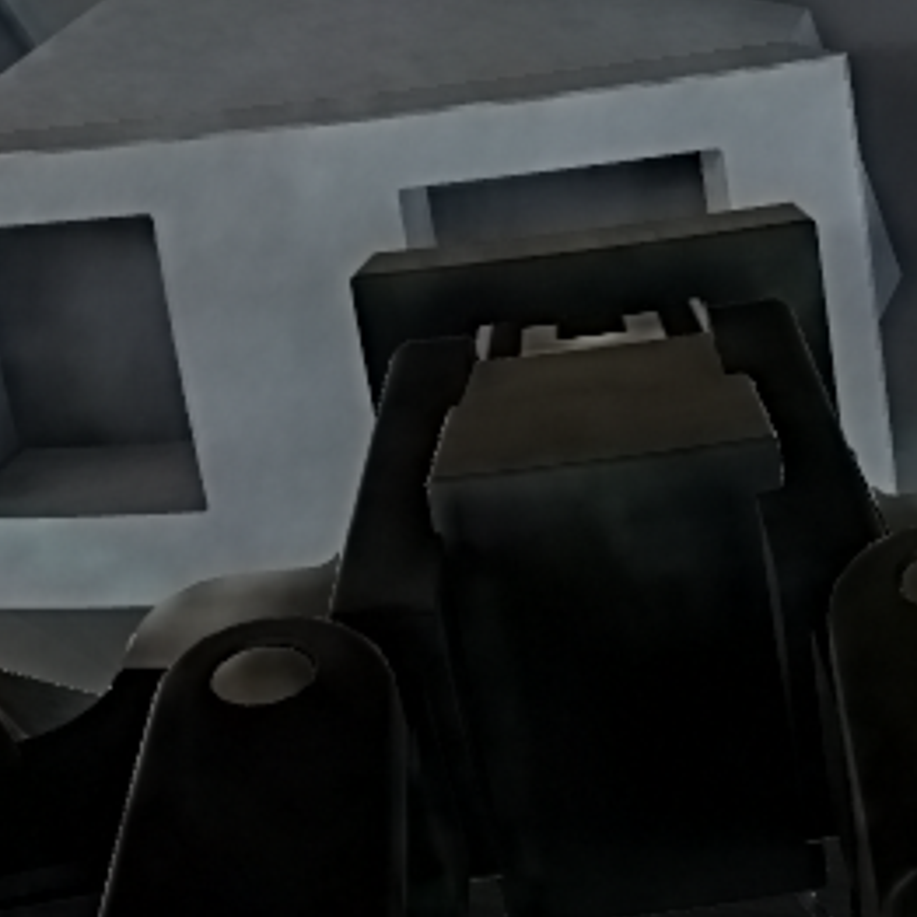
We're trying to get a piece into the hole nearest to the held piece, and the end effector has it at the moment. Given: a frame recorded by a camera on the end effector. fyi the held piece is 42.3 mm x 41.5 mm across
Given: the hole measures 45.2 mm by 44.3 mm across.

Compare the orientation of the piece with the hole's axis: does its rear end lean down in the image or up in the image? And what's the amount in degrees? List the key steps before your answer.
Leading end at [611, 428]
50 mm back along its center line: [634, 639]
If it were straight, that would be at [645, 653]
The difference has a component of 13.9 px up in the image
At about 13.05 px/mm, that's 13.9 / 13.05 = 1.1 mm
Its rear end leans asin(1.1 / 50) = 1° that way, so its leading end points down in the image
Answer: 1° up

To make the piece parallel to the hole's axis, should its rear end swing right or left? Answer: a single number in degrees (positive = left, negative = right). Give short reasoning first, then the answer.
Leading end at [611, 428]
50 mm back along its center line: [634, 639]
If it were straight, that would be at [645, 653]
The difference has a component of 11.0 px left
At about 15.31 px/mm, that's 11.0 / 15.31 = 0.7 mm
Its rear end leans asin(0.7 / 50) = 1° that way, so its leading end points right
Answer: -1

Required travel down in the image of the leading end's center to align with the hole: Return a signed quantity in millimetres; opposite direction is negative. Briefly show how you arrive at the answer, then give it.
Leading end at [611, 428], hole at [582, 325]
Gap along the axis ≈ 54.5 mm
Pushed straight in, it lands at [594, 308]
Its miss has a component of 17.7 px up in the image
Scale that way ≈ 6.99 px/mm
Offset = 17.7 / 6.99 = 2.5 mm
Answer: +2.5

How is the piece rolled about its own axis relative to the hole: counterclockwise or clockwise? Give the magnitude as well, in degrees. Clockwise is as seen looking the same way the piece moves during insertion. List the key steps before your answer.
Across its leading end, its midline runs from [403, 451] to [820, 398]
Matched to the hole, that would run from [403, 452] to [819, 397]
So it's rolled about 0°
Answer: 0°
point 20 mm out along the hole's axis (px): [586, 363]
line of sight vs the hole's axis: 14°
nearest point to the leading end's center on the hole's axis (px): [595, 452]
